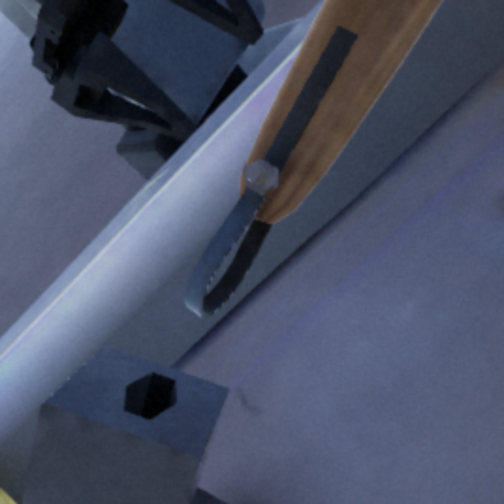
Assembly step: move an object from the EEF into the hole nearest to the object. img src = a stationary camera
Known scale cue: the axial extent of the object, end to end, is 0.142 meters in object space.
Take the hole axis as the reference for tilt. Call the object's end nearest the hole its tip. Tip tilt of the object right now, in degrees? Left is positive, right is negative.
+14°
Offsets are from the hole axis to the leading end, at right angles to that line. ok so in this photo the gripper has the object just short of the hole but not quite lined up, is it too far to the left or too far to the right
too far to the right
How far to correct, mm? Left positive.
5.0 mm
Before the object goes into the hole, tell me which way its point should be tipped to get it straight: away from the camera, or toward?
Away
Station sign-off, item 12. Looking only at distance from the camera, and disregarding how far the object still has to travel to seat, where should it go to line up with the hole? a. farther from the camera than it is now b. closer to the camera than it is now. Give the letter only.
a
